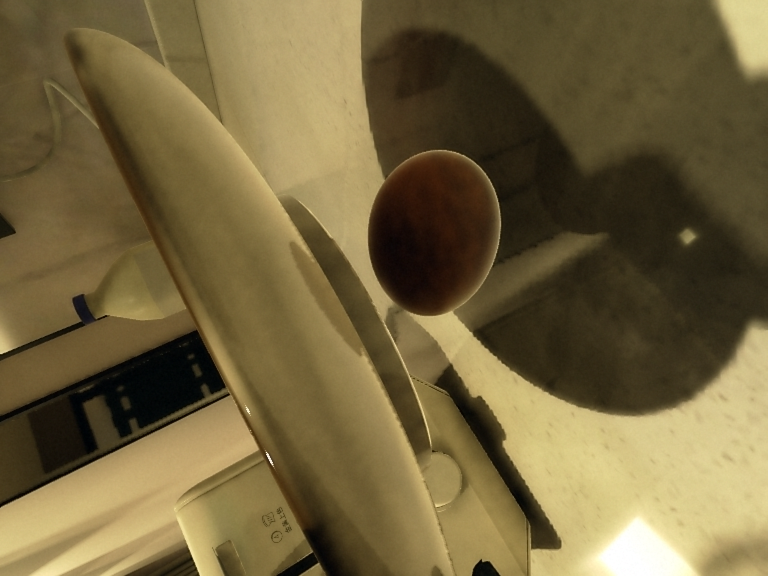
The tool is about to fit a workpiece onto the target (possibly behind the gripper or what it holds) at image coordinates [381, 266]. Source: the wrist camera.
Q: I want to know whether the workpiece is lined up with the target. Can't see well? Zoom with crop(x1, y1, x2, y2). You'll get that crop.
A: crop(160, 130, 560, 530)
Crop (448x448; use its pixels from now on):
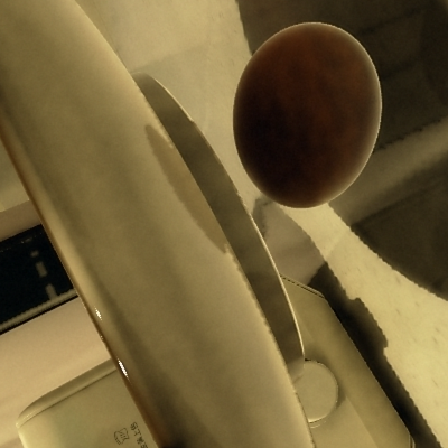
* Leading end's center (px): [211, 228]
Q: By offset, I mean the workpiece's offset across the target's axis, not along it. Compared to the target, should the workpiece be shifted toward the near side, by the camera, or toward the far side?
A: Toward the far side, 7 mm.
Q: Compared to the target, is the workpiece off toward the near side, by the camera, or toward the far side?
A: Toward the near side, 7 mm.
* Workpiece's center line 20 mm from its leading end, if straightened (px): [140, 262]
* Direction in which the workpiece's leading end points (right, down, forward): [0.85, -0.43, 0.29]
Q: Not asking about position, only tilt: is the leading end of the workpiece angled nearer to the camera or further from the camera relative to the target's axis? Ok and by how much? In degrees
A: 1° nearer
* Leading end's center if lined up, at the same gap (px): [183, 181]
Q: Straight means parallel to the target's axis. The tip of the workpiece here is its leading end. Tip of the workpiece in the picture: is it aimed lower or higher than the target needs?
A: higher
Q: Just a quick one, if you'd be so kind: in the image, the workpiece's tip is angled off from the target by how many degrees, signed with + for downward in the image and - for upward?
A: -2°
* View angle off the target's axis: 72°
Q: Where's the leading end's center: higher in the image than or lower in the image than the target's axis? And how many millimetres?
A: 14 mm lower
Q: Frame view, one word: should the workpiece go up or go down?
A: up
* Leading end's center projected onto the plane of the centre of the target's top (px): [276, 196]
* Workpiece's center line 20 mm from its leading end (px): [141, 265]
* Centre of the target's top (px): [247, 152]
